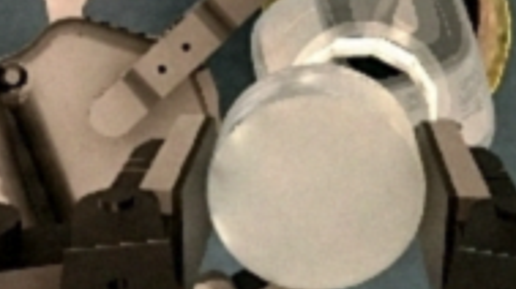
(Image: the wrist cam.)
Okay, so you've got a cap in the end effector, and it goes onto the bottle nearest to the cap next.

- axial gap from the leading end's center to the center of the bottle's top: 11.9 mm
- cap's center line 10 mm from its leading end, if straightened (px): (309, 175)
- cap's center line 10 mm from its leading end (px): (315, 179)
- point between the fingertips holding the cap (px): (316, 175)
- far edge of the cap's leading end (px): (284, 243)
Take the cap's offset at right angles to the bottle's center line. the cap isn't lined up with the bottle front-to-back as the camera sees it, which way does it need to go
forward, toward the camera
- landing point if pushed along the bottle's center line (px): (324, 142)
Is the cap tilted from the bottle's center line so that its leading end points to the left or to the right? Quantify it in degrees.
8 degrees left
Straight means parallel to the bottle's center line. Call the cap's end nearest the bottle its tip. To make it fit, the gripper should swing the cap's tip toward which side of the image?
Right
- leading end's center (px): (316, 159)
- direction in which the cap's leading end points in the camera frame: [0.03, -0.28, 0.96]
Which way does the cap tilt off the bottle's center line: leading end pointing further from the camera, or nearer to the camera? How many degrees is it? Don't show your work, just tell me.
2 degrees nearer
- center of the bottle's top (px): (357, 126)
